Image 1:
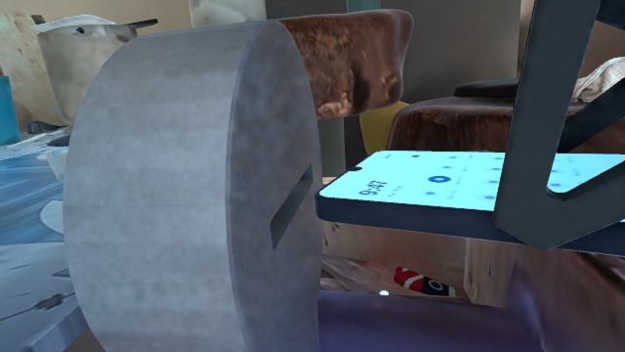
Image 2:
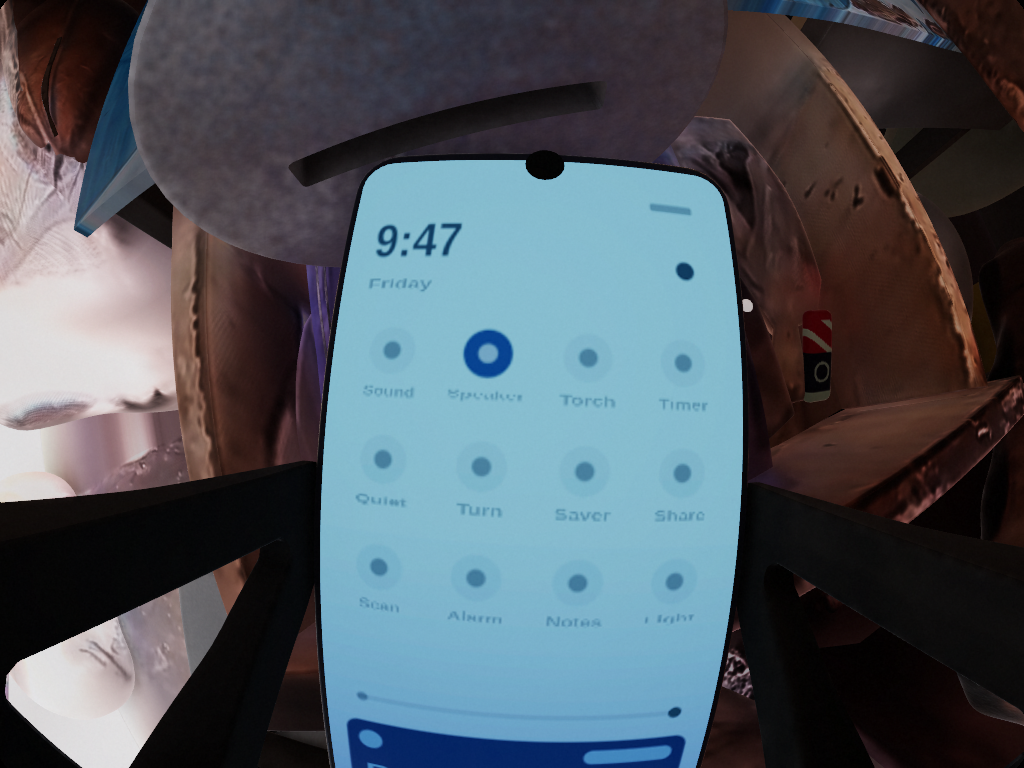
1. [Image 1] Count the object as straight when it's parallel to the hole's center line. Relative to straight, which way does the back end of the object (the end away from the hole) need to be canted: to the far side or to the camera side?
Far side

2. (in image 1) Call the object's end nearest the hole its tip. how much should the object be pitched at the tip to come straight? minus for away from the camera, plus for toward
+18°

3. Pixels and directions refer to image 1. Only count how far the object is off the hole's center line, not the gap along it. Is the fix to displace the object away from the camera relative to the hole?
No

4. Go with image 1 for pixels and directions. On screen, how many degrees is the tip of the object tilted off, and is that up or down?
5°, up

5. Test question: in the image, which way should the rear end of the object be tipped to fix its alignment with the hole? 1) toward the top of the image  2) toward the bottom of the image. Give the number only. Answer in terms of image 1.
1

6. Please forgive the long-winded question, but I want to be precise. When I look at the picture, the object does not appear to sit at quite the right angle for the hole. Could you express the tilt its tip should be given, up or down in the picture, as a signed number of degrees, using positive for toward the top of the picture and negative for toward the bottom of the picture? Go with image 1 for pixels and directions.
-5°

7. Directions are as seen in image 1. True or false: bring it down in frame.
True
